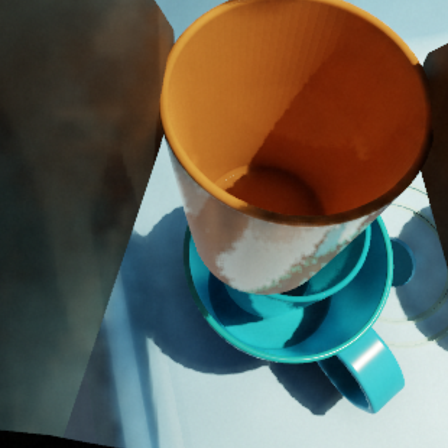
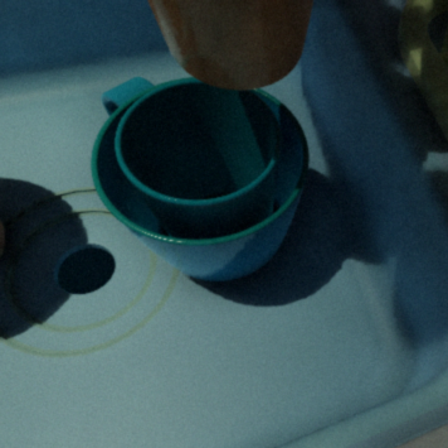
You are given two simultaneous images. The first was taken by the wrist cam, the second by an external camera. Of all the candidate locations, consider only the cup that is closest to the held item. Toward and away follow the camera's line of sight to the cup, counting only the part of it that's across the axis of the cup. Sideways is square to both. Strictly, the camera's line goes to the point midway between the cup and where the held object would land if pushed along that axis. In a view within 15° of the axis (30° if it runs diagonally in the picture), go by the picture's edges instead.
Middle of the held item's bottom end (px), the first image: (261,228)
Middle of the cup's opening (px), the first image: (293,222)
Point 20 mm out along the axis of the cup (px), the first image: (308,195)
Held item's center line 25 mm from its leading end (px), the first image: (275,177)
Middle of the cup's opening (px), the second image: (201,136)
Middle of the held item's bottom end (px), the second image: (237,40)
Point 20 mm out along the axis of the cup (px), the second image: (187,81)
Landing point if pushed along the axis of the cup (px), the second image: (245,108)
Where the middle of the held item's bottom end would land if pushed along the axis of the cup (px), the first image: (250,256)
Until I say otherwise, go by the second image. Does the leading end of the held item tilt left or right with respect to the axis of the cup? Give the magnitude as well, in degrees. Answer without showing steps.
1 degree left
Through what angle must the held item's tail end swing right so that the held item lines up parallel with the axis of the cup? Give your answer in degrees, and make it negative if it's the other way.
-1
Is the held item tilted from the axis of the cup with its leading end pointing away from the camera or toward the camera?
Away
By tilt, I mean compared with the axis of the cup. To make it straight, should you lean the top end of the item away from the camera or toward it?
away
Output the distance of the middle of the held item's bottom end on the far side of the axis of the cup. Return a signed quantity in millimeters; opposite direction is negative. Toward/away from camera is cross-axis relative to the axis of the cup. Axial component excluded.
7.9
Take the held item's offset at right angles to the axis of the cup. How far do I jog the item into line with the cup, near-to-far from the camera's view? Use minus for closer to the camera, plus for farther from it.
-7.9 mm
